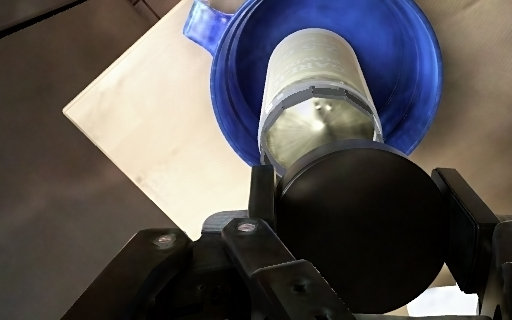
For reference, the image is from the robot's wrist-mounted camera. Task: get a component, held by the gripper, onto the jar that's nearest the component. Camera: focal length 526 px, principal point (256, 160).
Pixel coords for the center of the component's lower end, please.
(353, 220)
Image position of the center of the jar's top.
(321, 152)
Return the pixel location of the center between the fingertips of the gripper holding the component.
(347, 191)
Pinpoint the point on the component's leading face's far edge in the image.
(368, 296)
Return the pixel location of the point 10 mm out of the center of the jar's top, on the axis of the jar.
(323, 164)
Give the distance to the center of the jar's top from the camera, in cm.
19.8 cm
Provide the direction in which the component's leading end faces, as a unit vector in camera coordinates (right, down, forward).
[0.00, -0.22, 0.97]
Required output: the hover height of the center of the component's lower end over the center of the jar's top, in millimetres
39.6 mm
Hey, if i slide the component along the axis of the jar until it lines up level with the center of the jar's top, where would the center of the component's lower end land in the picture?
(341, 164)
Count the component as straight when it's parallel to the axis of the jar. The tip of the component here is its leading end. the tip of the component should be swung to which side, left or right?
right
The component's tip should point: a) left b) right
b
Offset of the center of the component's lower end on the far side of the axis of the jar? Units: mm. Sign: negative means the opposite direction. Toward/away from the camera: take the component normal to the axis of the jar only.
6.5
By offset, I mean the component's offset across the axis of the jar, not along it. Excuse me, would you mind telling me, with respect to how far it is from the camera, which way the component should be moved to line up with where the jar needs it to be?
Nearer the camera
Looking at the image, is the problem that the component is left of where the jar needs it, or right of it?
It's right of it.
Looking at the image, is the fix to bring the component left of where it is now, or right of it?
The fix is to bring it left.
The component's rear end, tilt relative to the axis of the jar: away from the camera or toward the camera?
Toward
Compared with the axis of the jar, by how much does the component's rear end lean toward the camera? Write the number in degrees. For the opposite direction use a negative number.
11
